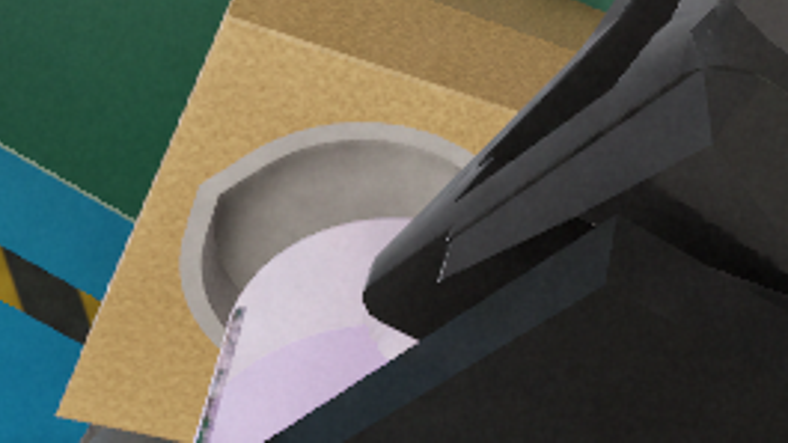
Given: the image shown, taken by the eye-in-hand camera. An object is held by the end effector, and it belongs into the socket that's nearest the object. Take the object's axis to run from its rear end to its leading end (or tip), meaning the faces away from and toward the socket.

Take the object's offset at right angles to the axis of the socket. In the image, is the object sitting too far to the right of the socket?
Yes

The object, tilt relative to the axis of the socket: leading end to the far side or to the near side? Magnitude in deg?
near side, 1 degree

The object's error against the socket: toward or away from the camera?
Toward

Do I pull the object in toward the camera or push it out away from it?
Push it out away from the camera, 10.1 mm.

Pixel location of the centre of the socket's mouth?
(359, 264)

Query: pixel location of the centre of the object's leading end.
(392, 338)

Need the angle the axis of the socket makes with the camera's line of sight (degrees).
39 degrees

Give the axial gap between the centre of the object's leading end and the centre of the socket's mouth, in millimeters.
34.8 mm

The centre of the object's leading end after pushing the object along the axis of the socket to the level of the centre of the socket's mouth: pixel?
(401, 230)

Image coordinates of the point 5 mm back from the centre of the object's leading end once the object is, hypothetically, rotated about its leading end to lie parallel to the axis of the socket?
(391, 356)
